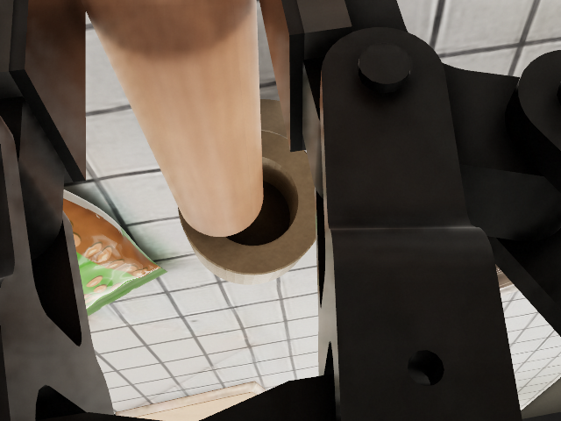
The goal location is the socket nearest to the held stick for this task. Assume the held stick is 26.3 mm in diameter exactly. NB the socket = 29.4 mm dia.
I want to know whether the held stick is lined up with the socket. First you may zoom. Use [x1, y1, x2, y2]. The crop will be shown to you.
[150, 40, 410, 300]
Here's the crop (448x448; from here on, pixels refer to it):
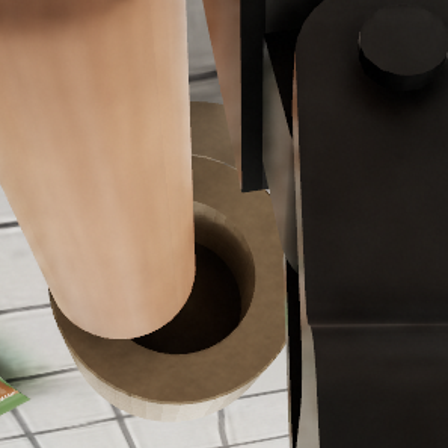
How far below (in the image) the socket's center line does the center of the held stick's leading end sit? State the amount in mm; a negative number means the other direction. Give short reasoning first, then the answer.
Leading end at (122,271), socket at (176,275)
Gap along the axis ≈ 5.4 mm
Pushed straight in, it lands at (122,276)
Its miss has a component of 1.9 px toward the bottom of the picture
Scale that way ≈ 5.3 px/mm
Offset = 1.9 / 5.3 = 0.4 mm
Answer: 0.4
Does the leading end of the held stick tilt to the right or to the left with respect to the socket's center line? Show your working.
Leading end at (122,271)
50 mm back along its center line: (96,161)
If it were straight, that would be at (115,197)
The difference has a component of 20.4 px to the left
At about 7.3 px/mm, that's 20.4 / 7.3 = 2.8 mm
Its tail end leans asin(2.8 / 50) = 3° that way, so its leading end points to the right
Answer: right
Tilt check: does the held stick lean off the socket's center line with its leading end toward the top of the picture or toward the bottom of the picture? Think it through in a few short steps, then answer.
Leading end at (122,271)
50 mm back along its center line: (96,161)
If it were straight, that would be at (115,197)
The difference has a component of 35.9 px toward the top of the picture
At about 7.03 px/mm, that's 35.9 / 7.03 = 5.1 mm
Its tail end leans asin(5.1 / 50) = 6° that way, so its leading end points toward the bottom of the picture
Answer: down
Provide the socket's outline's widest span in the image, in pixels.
158 px
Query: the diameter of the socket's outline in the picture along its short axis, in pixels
154 px
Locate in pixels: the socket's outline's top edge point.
(177,198)
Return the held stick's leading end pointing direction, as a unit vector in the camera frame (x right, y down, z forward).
[-0.01, 0.28, 0.96]
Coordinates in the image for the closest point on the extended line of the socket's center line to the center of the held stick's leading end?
(177,269)
